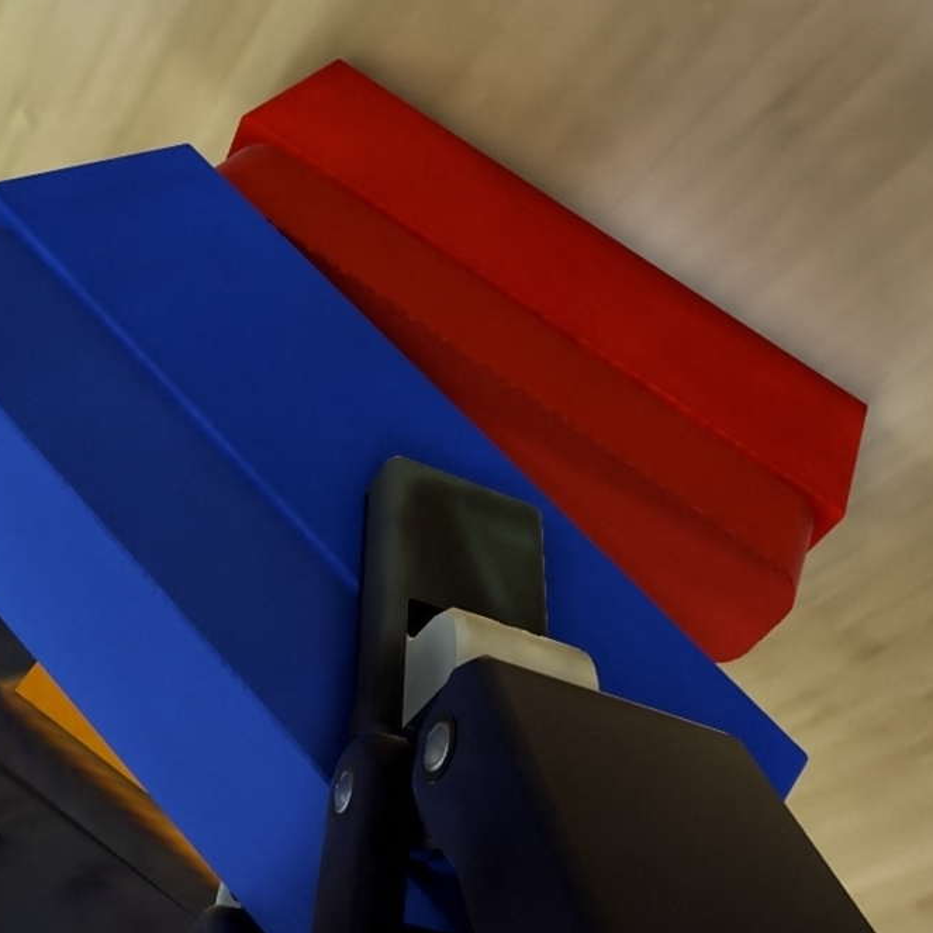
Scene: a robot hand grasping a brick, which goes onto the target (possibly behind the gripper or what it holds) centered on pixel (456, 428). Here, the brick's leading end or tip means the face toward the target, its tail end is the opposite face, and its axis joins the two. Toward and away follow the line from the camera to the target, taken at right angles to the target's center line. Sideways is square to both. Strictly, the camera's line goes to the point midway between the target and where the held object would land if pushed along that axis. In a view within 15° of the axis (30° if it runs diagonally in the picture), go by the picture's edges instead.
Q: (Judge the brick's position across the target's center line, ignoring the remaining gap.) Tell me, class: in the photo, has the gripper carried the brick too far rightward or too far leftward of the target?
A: It has carried it too far rightward.

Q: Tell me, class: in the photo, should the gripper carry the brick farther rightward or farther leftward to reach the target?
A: It should carry it farther leftward.

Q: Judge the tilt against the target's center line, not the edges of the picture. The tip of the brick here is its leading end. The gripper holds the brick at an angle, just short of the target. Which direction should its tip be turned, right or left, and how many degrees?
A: Left, 14 degrees

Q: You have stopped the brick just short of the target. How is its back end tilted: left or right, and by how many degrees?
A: Left, 14°

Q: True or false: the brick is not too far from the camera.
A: True

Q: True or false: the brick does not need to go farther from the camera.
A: False

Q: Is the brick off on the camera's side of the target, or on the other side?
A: the camera's side

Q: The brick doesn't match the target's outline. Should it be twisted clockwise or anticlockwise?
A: anticlockwise

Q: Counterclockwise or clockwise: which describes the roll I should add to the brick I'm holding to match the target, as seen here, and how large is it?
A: Counterclockwise, 3°.

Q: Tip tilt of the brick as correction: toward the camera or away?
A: As correction, the tip should be tilted 2° toward the camera.
